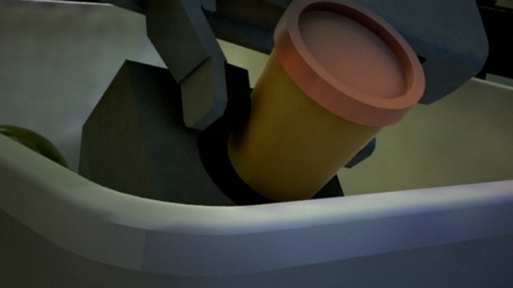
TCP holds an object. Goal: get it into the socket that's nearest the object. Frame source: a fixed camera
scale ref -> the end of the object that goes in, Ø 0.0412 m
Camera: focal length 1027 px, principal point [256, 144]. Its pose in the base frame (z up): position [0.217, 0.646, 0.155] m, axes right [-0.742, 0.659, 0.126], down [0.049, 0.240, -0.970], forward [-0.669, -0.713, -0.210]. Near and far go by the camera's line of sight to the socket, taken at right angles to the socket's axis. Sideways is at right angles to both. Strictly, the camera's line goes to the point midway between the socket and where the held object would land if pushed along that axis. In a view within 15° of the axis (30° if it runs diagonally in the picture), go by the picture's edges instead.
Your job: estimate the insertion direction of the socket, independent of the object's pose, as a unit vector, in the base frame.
[0.00, -0.62, -0.79]
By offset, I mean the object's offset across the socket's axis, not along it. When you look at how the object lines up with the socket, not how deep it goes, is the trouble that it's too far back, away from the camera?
Yes
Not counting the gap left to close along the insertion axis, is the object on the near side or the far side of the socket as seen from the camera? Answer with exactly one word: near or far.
far
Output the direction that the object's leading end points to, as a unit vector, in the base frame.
[-0.05, -0.59, -0.81]
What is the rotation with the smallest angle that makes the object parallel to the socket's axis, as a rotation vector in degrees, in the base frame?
[-2, -2, 2]
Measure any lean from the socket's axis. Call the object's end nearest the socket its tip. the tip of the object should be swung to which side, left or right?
left
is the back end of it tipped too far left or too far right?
left
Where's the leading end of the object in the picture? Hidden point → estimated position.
[273, 162]
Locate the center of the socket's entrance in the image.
[259, 163]
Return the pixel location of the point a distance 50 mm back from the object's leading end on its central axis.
[349, 60]
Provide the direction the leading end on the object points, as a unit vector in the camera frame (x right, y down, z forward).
[-0.45, 0.64, 0.62]
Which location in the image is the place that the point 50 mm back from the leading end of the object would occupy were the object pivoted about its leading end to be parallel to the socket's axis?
[358, 64]
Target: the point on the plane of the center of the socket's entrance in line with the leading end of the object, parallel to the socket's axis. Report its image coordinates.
[271, 165]
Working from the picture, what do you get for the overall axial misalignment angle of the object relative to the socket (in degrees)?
4°
